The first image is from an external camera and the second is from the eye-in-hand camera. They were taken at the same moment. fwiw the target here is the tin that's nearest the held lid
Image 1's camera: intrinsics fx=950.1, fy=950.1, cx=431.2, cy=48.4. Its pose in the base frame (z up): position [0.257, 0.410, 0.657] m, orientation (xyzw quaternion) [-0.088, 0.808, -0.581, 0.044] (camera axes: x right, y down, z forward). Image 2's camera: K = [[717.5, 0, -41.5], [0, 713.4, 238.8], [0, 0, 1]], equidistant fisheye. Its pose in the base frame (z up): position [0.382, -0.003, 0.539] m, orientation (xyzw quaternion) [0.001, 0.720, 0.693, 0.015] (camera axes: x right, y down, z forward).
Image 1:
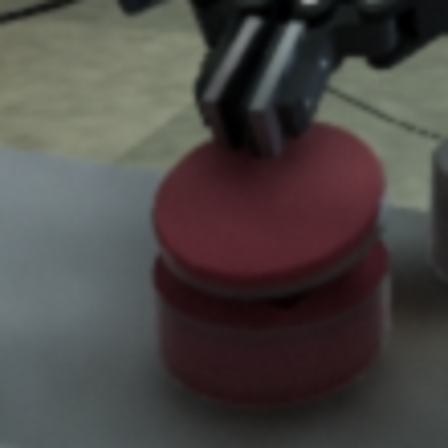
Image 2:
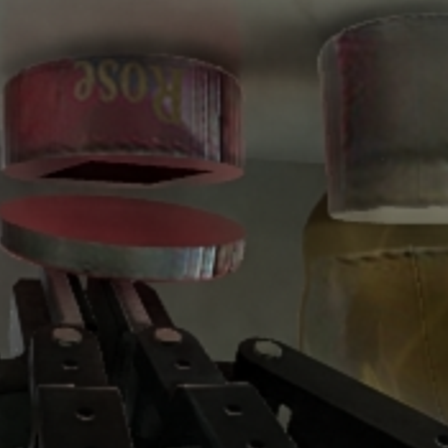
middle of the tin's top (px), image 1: [272, 259]
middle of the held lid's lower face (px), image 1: [273, 210]
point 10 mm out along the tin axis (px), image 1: [272, 228]
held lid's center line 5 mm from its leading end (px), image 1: [271, 197]
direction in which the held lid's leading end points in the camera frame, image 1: [0.05, 0.83, 0.55]
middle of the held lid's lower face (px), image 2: [121, 217]
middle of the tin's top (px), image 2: [123, 174]
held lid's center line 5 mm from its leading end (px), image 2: [119, 235]
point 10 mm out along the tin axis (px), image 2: [123, 211]
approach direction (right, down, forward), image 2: [0.02, -1.00, 0.04]
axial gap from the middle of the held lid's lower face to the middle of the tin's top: 12.1 mm
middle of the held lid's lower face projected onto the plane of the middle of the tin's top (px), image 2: [121, 171]
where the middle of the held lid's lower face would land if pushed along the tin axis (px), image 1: [274, 247]
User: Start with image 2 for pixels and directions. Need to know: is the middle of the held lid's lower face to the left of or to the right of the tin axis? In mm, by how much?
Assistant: left, 0.4 mm
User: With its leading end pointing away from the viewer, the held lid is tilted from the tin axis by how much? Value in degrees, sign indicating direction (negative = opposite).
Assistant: -15
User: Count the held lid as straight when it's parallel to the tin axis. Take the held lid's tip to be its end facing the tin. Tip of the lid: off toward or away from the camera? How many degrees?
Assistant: Toward, 15°
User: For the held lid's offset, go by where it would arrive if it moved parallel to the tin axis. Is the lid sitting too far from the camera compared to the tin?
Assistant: No
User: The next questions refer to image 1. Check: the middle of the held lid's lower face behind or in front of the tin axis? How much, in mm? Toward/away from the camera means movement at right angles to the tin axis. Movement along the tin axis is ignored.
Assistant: behind, 6.5 mm
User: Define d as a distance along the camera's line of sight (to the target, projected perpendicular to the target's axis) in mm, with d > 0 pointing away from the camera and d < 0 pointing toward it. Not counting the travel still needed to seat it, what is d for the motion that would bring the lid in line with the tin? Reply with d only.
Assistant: -6.5
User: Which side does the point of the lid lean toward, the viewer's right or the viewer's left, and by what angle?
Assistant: The viewer's right, 7°
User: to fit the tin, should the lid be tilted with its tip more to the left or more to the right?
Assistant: left
